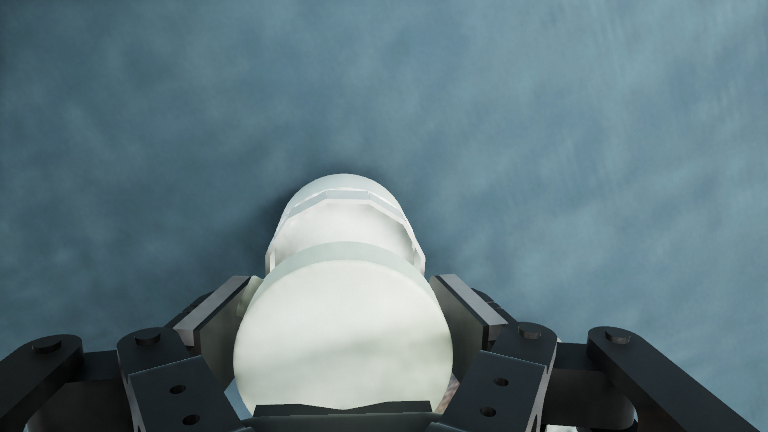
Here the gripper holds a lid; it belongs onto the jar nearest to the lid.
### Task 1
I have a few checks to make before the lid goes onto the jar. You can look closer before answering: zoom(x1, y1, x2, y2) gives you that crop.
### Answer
zoom(190, 110, 510, 430)
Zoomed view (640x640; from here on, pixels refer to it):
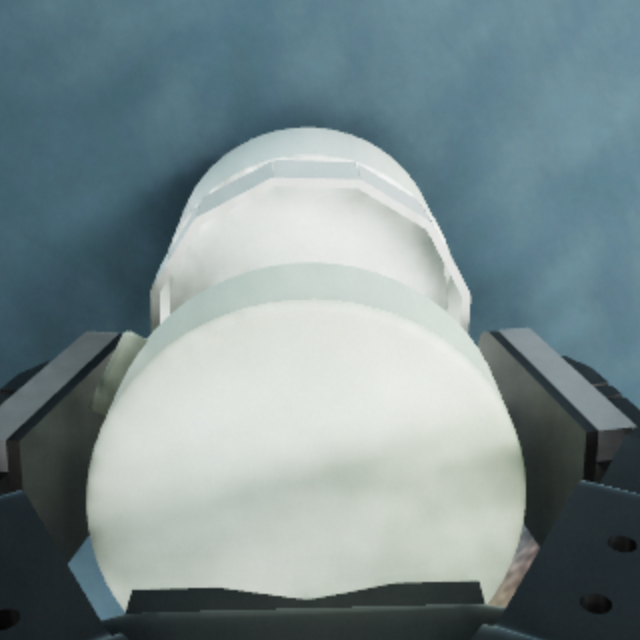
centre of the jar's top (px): (312, 333)
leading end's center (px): (310, 447)
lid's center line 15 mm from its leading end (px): (309, 506)
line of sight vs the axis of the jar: 22°
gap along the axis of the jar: 25.2 mm
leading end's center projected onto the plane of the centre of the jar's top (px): (306, 371)
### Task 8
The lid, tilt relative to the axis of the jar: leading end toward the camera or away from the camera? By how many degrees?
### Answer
0°
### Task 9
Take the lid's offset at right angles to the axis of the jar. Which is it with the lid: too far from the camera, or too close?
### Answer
Too far from the camera, 6.6 mm.
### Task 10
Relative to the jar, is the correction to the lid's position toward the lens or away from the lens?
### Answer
Toward the lens
